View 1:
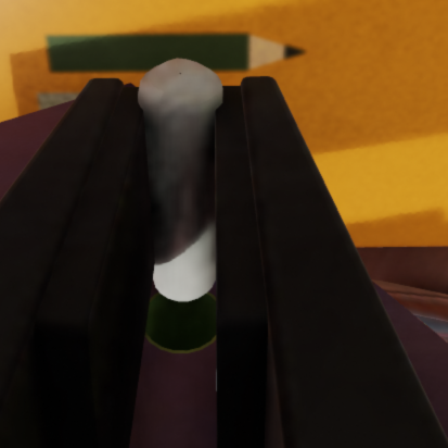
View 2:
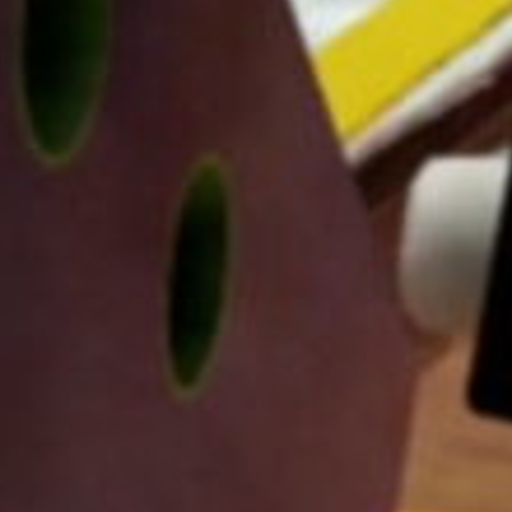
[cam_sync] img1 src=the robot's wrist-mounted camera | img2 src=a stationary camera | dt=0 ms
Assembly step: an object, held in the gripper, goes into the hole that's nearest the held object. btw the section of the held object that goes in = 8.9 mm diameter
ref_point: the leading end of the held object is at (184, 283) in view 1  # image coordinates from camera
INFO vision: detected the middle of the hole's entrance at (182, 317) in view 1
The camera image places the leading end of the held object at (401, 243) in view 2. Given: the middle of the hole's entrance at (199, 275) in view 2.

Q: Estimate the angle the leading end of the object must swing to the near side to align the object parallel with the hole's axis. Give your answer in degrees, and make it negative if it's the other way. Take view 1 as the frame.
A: 1

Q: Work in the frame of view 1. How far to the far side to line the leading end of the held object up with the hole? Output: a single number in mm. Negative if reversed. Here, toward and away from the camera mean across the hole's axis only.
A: 3.4

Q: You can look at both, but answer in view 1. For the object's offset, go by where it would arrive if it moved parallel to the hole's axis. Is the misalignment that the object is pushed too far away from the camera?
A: No
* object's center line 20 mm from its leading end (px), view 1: (182, 162)
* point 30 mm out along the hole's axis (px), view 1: (181, 146)
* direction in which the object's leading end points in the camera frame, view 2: [-0.98, -0.06, 0.20]
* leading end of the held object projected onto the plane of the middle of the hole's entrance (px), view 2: (193, 222)
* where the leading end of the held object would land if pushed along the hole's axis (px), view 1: (185, 336)
